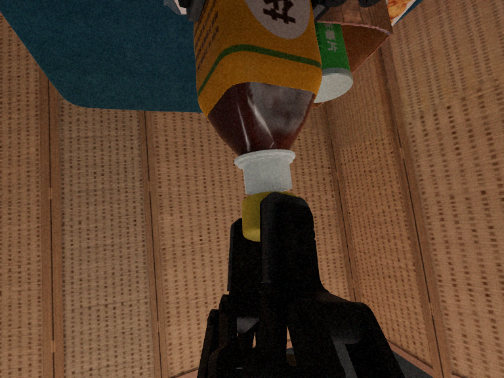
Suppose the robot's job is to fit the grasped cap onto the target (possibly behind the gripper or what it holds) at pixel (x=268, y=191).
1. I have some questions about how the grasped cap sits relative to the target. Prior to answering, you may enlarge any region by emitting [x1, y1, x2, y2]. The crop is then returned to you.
[210, 150, 310, 250]
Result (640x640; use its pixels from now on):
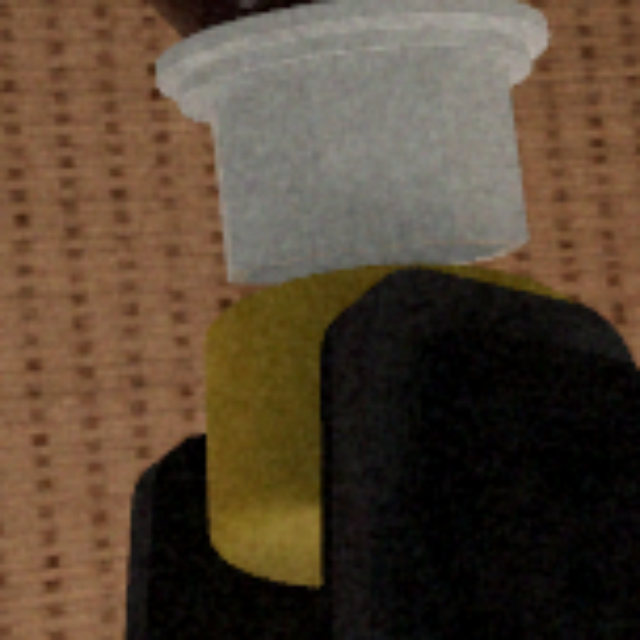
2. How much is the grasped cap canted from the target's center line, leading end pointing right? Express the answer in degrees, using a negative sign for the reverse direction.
3
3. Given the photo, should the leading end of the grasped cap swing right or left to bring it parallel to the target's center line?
Left
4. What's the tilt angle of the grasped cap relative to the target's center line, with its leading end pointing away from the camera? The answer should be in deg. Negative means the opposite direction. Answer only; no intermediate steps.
18
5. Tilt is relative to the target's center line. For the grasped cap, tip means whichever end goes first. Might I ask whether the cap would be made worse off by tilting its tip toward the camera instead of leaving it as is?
No
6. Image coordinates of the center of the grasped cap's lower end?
[392, 339]
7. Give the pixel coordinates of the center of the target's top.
[374, 263]
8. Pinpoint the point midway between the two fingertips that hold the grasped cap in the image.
[359, 473]
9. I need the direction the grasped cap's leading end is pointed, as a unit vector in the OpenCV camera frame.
[-0.03, -0.91, 0.42]
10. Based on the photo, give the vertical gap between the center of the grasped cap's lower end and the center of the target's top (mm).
6.3
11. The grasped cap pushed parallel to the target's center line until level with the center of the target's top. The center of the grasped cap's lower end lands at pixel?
[383, 262]
